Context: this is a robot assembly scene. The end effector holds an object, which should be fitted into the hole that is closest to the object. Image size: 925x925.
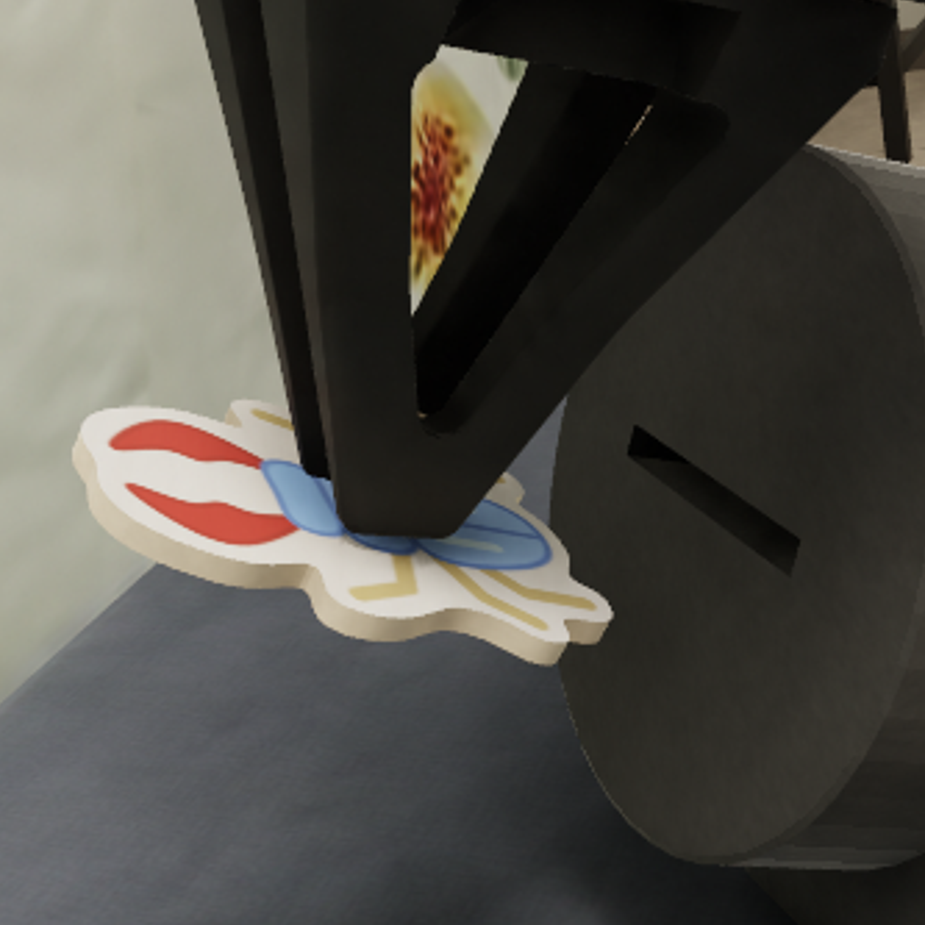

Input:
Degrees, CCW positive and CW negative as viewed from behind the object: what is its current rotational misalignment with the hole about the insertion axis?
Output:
-13°
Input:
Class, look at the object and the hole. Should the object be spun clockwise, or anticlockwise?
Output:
anticlockwise
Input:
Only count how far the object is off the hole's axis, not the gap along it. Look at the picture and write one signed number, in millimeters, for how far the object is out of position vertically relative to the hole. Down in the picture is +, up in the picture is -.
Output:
+10.3 mm
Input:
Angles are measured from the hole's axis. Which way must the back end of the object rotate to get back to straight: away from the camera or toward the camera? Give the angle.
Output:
Away from the camera, 9°
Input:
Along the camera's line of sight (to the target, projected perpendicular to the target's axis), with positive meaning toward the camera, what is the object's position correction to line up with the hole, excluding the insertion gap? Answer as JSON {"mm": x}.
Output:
{"mm": -5.7}
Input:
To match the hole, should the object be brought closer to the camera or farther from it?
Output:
Farther
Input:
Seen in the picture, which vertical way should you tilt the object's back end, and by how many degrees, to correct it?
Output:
Down, 3°
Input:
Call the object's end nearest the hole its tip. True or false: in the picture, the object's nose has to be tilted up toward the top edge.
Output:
True
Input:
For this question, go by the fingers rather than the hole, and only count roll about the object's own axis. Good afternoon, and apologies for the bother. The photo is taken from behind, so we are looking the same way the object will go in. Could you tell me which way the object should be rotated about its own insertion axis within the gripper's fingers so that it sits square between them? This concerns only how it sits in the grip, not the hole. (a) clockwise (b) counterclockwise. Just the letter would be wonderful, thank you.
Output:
b
